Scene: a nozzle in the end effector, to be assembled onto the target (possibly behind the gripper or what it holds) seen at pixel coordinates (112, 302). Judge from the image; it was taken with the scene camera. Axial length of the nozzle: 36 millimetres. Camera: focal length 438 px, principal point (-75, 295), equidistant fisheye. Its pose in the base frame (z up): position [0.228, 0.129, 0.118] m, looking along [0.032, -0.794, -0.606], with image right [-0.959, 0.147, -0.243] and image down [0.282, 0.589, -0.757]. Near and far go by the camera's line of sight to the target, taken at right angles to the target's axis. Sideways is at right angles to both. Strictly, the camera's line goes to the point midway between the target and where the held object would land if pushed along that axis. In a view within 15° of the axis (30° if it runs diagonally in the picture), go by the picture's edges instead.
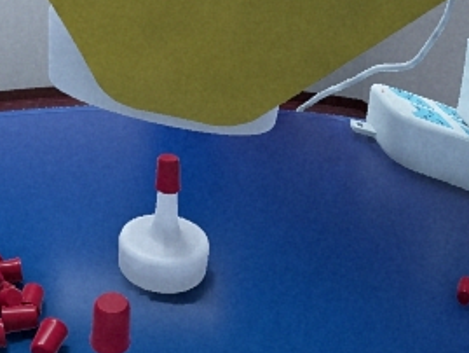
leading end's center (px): (163, 88)
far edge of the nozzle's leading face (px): (156, 64)
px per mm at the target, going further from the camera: 3.6
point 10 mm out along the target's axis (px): (113, 258)
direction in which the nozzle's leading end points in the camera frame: [0.10, 0.73, 0.67]
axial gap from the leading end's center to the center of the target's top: 39 mm
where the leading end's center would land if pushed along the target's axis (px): (153, 304)
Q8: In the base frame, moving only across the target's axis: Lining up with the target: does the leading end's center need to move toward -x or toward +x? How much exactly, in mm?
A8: 7 mm +x
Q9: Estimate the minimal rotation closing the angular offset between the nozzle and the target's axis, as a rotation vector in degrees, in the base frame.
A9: [5, 8, 0]
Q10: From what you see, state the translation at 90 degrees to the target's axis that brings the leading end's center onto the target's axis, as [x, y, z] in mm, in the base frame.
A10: [6.9, -4.0, 0.0]
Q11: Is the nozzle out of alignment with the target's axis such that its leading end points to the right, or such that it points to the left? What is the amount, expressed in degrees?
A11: 9 deg left
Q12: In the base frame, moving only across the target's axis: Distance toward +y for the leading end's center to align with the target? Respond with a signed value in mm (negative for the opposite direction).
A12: -4
